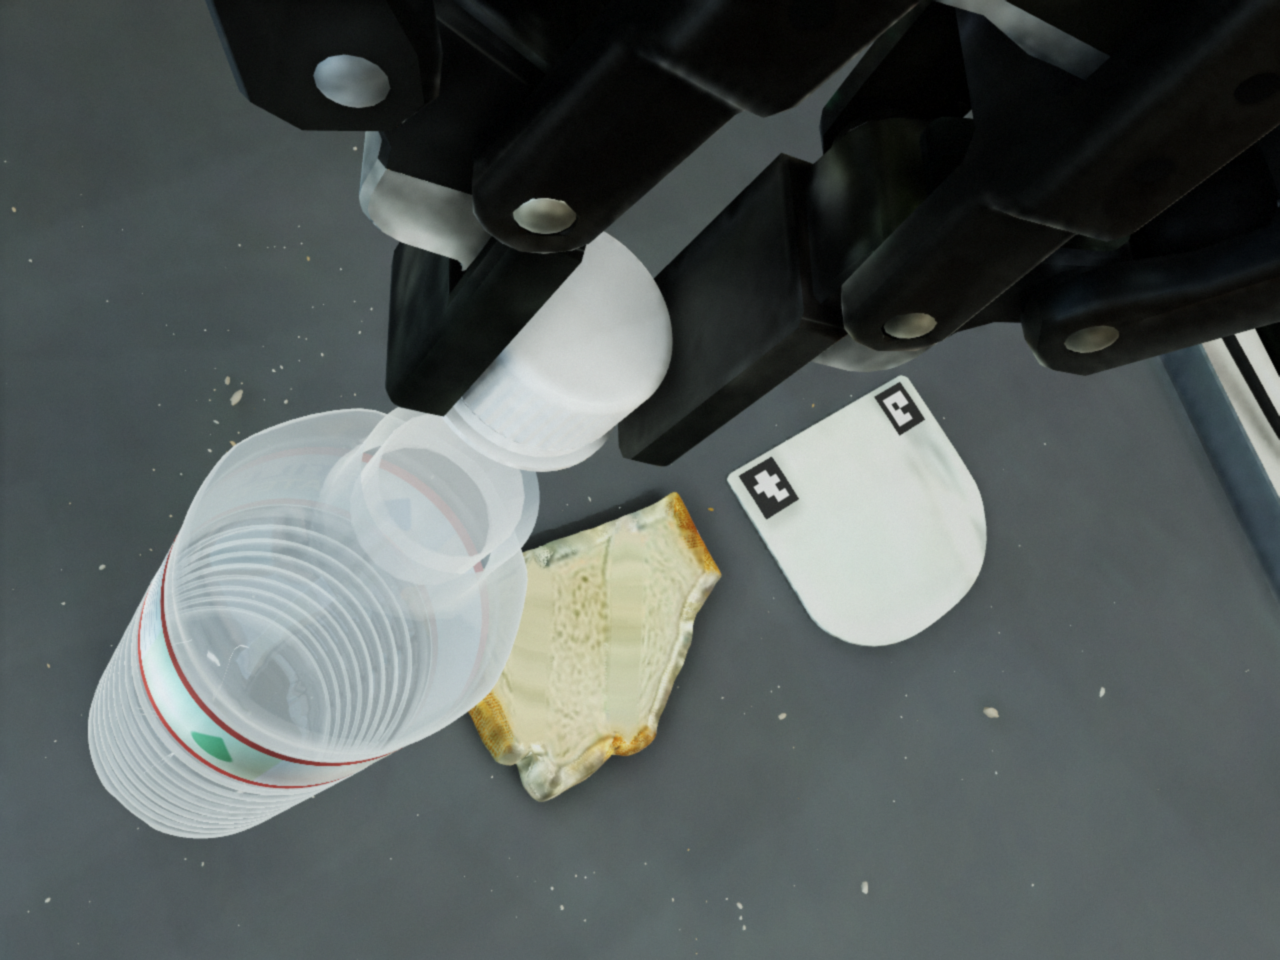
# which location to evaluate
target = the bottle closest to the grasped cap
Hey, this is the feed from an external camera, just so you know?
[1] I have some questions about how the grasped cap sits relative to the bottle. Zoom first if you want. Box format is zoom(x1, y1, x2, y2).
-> zoom(250, 140, 720, 610)
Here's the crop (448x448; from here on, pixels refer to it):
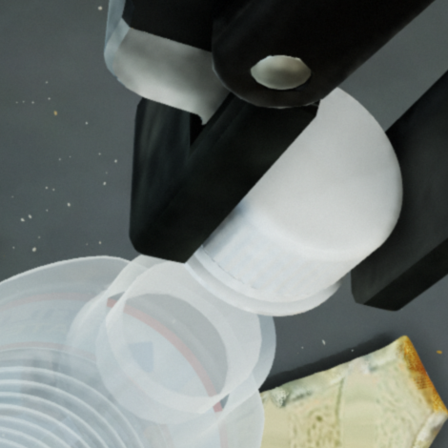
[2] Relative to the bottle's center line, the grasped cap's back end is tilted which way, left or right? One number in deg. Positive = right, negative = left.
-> 1
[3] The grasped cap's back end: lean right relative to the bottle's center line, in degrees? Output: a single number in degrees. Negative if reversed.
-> 1
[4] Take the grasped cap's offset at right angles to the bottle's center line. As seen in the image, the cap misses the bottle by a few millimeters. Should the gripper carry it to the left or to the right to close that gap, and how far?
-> To the right, 1.8 mm
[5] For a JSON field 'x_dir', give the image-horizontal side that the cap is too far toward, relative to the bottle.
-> left
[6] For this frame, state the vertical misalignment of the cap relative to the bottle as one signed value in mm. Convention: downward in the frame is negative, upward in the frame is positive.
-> +4.3 mm
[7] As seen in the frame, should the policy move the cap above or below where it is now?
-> Below
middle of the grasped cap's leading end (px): (258, 220)
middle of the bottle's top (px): (193, 327)
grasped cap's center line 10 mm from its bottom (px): (292, 185)
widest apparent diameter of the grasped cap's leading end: 211 px
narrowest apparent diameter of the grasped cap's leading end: 166 px
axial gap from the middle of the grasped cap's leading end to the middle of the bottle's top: 27.8 mm
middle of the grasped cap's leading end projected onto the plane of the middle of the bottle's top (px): (184, 298)
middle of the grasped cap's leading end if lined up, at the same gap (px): (269, 252)
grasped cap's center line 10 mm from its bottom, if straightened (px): (290, 185)
